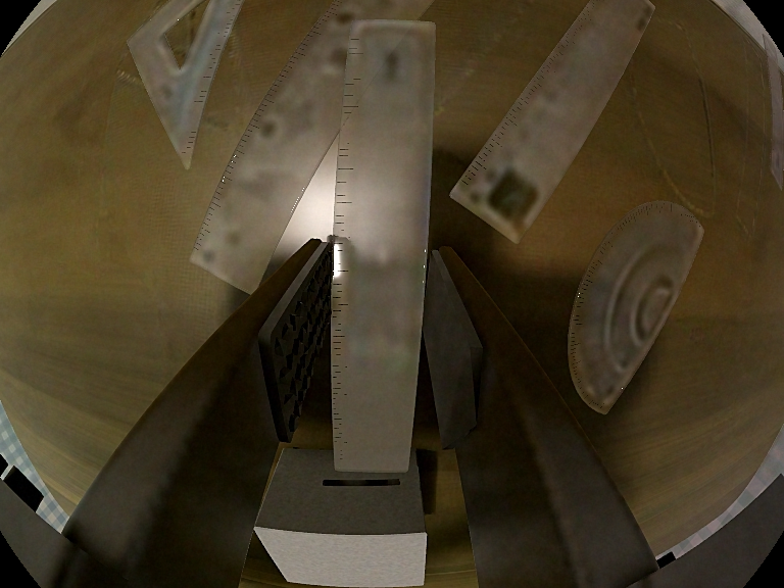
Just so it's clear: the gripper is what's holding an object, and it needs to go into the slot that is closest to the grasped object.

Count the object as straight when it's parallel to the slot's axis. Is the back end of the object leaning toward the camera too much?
No
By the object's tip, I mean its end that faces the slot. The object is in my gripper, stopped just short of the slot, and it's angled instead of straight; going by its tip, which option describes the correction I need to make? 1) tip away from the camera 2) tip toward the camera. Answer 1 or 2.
1
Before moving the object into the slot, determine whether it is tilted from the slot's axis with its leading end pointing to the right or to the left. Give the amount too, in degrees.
6.2 degrees left
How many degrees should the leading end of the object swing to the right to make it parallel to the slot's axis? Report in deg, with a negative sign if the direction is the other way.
6.2
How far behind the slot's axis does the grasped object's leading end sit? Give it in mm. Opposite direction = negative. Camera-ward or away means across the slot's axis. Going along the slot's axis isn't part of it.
2.6
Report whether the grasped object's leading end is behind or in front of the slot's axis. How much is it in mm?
2.6 mm behind
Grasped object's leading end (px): (371, 472)
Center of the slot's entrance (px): (361, 483)
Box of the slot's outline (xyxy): [322, 478, 400, 485]
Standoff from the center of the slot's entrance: 2.9 mm
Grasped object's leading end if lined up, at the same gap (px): (360, 478)
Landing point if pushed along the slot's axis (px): (371, 477)
